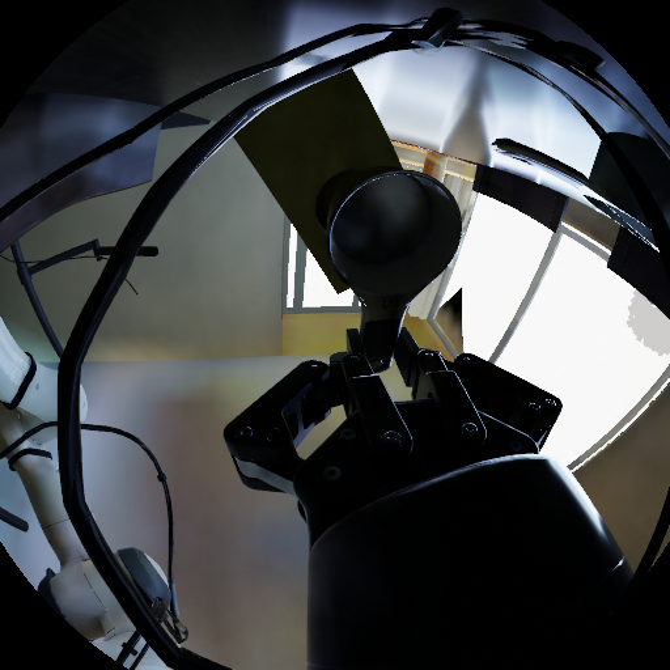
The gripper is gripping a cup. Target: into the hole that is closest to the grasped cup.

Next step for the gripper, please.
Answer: Swing the cup's rear end 5 deg toward the top of the picture, pivoting on its leading end. Shift the cup 12.1 mm toward the bottom of the picture. Then guide it straight in.
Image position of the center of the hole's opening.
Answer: (357, 208)
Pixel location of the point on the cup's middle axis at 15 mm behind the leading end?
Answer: (390, 229)
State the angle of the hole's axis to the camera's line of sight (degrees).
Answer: 18
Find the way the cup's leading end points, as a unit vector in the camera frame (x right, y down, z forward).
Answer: [-0.13, -0.72, 0.69]
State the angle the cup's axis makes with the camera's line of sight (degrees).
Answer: 27
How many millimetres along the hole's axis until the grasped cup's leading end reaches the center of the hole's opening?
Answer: Hard to tell from this far: roughly 52 to 74 mm. A closer look would help.
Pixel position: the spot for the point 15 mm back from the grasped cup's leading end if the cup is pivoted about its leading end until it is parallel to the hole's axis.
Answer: (390, 226)
